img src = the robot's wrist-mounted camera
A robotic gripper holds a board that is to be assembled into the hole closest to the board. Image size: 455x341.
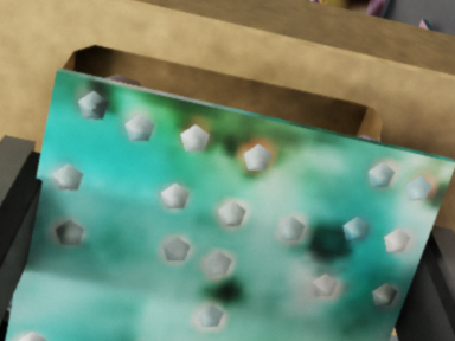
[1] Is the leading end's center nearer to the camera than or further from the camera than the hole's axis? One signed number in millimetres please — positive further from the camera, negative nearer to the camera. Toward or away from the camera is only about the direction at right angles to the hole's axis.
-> 0

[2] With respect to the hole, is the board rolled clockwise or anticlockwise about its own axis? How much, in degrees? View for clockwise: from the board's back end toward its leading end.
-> Clockwise, 2°

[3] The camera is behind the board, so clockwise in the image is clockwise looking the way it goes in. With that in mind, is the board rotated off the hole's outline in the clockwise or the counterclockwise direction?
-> It's rotated off in the clockwise direction.

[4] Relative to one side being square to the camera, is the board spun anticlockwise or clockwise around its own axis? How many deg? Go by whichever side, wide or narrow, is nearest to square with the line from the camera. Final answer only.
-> Clockwise, 17°

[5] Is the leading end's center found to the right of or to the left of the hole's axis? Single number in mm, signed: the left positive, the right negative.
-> -2

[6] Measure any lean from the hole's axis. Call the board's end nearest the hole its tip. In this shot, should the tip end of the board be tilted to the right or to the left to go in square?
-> It should be tilted to the right.

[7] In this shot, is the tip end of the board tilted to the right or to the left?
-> It's tilted to the left.

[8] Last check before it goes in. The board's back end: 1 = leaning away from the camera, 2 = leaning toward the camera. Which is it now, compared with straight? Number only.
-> 2

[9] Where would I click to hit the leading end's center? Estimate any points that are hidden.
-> [220, 205]

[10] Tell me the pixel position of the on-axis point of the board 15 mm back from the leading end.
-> [222, 255]

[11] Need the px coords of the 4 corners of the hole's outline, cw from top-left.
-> [66, 38], [391, 110], [320, 282], [40, 233]

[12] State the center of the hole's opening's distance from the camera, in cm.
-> 10.9 cm

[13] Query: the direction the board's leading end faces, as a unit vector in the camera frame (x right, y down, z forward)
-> [-0.09, -0.30, 0.95]

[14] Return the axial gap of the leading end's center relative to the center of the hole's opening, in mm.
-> 7 mm

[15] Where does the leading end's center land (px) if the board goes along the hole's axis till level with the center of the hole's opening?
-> [221, 177]
